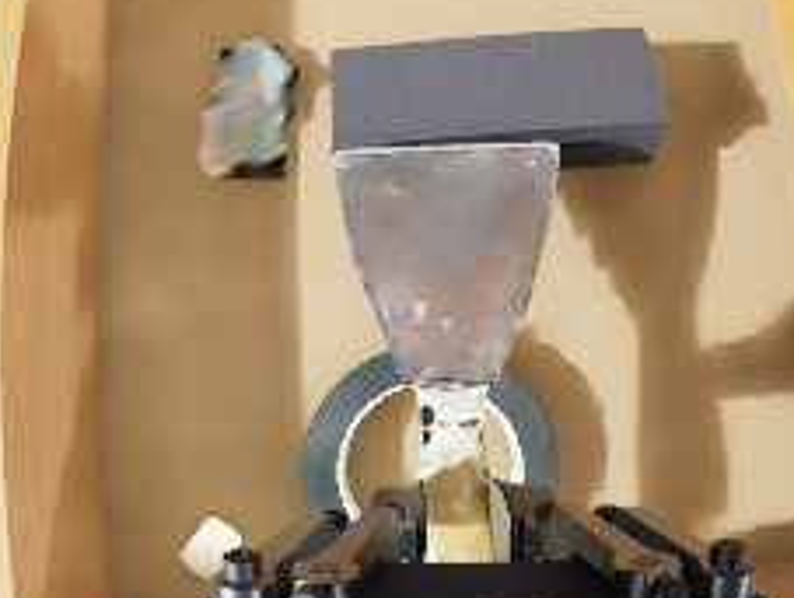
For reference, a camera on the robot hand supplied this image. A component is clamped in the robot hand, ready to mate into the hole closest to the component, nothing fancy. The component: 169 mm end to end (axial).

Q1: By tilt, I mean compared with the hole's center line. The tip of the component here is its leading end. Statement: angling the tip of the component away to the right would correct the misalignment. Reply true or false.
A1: false
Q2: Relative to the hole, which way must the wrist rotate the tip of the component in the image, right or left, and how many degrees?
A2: Left, 3 degrees
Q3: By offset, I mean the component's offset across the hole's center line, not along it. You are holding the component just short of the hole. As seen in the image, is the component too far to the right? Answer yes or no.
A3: No
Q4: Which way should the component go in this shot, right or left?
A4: It should go right.
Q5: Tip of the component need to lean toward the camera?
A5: No
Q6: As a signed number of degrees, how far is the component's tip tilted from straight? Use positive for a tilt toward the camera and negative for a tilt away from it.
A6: +8°
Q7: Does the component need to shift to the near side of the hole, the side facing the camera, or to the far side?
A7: far
